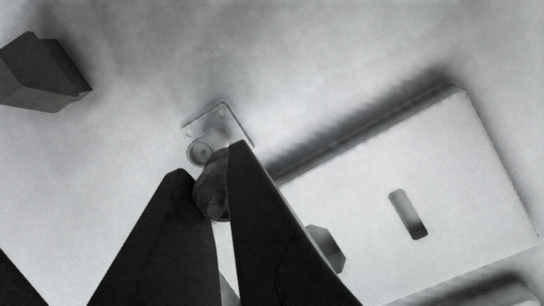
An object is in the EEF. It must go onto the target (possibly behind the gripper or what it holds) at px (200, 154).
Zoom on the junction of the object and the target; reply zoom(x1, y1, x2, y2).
zoom(130, 90, 300, 260)
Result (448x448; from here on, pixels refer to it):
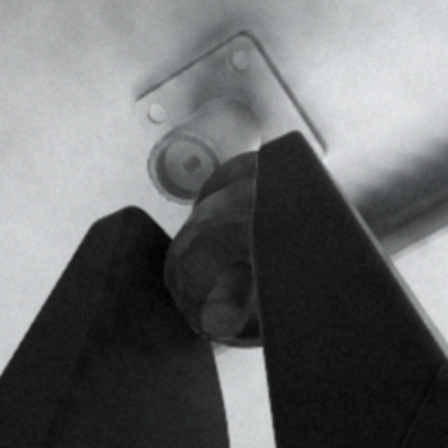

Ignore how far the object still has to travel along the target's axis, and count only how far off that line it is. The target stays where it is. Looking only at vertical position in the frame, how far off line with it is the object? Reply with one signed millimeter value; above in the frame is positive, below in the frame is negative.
-4 mm
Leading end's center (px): (269, 217)
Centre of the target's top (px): (185, 170)
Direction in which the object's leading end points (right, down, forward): [0.07, -0.31, 0.95]
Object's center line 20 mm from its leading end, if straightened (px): (207, 302)
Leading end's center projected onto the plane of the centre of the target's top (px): (272, 212)
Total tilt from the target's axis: 5°
